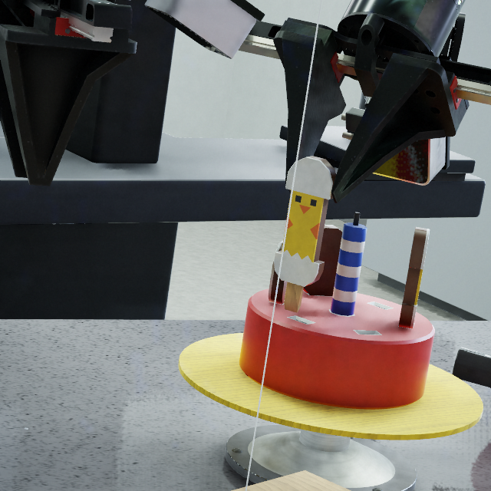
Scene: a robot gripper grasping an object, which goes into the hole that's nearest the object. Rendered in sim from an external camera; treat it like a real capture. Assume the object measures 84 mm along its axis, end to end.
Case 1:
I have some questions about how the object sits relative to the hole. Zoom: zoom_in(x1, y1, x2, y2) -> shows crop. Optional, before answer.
zoom_in(230, 240, 330, 340)
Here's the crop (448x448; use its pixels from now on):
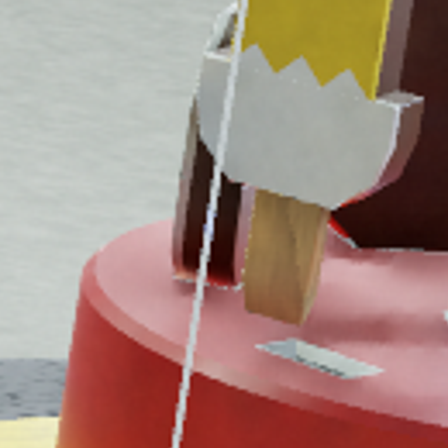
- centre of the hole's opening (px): (320, 358)
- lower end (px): (274, 318)
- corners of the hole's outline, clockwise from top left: (266, 347), (297, 342), (373, 369), (343, 375)
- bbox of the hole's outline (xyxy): [266, 342, 373, 375]
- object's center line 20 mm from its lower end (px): (300, 157)
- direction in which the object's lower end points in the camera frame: [-0.15, 0.96, 0.23]
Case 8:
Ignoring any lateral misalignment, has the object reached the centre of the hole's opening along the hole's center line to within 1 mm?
no
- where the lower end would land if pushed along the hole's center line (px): (268, 351)
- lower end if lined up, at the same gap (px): (325, 325)
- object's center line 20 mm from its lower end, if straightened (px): (299, 156)
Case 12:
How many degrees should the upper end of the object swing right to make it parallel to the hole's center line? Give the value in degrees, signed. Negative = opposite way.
0
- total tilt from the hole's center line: 1°
